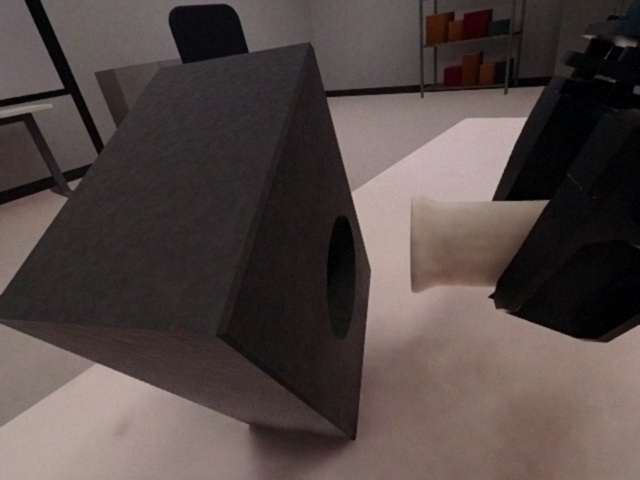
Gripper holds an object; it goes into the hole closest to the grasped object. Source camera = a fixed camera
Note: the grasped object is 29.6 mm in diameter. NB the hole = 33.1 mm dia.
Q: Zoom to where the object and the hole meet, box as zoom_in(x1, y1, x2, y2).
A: zoom_in(290, 60, 630, 400)
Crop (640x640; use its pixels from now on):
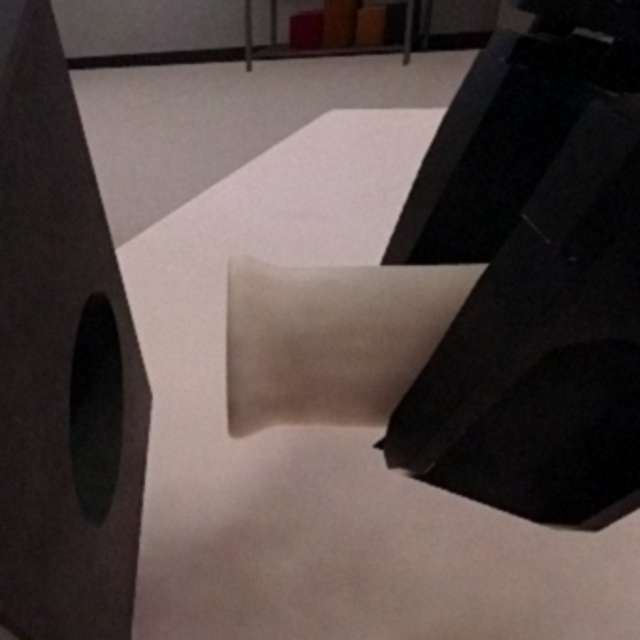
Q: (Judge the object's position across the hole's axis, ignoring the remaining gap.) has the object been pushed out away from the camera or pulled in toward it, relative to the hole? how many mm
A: pushed out away from the camera, 18.4 mm
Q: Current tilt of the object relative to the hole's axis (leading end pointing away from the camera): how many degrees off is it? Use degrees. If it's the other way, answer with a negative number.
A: -1.0
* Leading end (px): x=228, y=345
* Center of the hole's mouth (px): x=100, y=407
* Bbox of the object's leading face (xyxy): [226, 253, 231, 438]
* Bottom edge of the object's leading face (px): x=228, y=438
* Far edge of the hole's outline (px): x=123, y=403
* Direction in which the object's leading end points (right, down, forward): [-0.96, -0.01, 0.27]
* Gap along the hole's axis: 16.8 mm
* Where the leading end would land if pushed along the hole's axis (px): x=125, y=346
